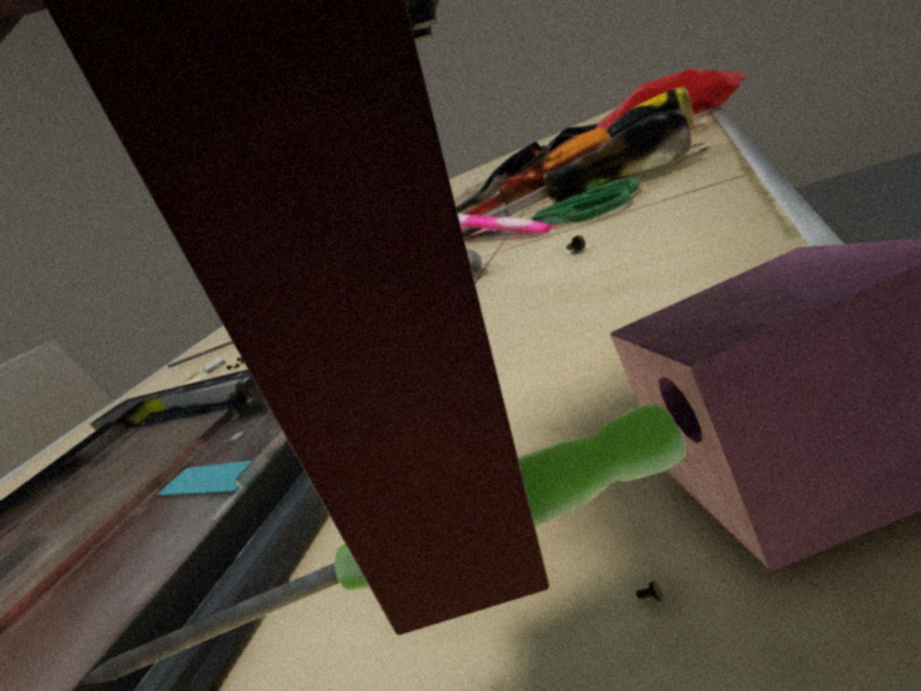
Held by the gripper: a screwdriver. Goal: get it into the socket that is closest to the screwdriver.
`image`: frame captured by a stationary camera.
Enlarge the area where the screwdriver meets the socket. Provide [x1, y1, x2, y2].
[420, 210, 860, 650]
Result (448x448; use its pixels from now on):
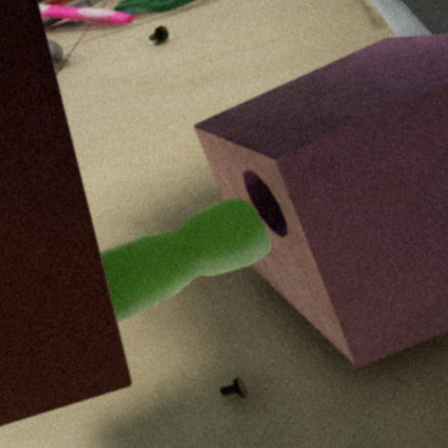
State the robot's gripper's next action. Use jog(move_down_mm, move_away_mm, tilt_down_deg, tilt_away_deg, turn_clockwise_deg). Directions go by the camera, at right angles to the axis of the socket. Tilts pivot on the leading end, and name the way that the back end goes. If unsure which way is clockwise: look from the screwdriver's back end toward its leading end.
jog(-2.4, 10.6, 0, 0, 0)
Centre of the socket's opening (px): [264, 202]
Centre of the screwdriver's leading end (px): [255, 223]
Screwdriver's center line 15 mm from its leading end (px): [163, 263]
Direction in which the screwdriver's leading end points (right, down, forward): [0.91, -0.41, -0.06]
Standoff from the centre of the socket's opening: 6 mm
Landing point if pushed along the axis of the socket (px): [291, 207]
